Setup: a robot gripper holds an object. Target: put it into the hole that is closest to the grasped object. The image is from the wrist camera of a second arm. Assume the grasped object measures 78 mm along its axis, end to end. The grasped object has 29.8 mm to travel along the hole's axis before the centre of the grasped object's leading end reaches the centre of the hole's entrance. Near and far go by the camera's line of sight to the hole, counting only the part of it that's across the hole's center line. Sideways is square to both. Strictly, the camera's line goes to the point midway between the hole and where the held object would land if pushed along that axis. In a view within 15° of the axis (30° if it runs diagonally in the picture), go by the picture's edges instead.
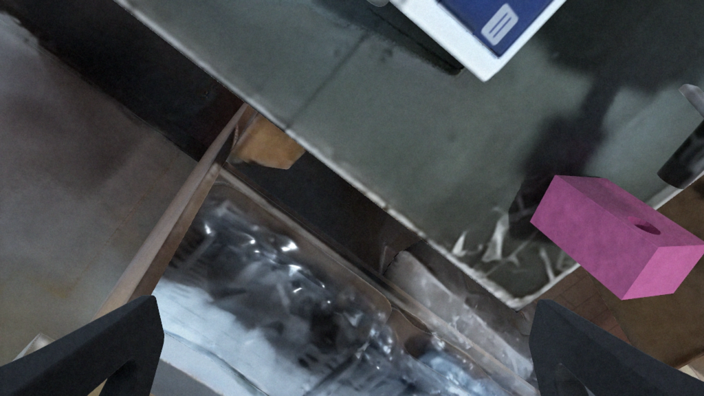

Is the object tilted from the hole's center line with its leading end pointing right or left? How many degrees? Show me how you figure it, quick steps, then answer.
Leading end at [670, 180]
20 mm back along its center line: [697, 151]
If it were straight, that would be at [692, 148]
The difference has a component of 6.3 px right
At about 2.17 px/mm, that's 6.3 / 2.17 = 2.9 mm
Its rear end leans asin(2.9 / 20) = 8° that way, so its leading end points left
Answer: left, 8°
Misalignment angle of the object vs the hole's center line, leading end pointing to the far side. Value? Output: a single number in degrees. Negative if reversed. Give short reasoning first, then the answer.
If it were straight, the object would be seen about 78° from end-on
It's seen about 72° from end-on
Its rear end leans 78 - 72 = 6° to the near side, so its leading end points to the far side
Answer: 6
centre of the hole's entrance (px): [644, 225]
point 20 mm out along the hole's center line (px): [663, 196]
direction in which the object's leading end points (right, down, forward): [-0.31, 0.74, 0.60]
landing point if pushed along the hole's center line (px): [641, 224]
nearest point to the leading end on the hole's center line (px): [673, 181]
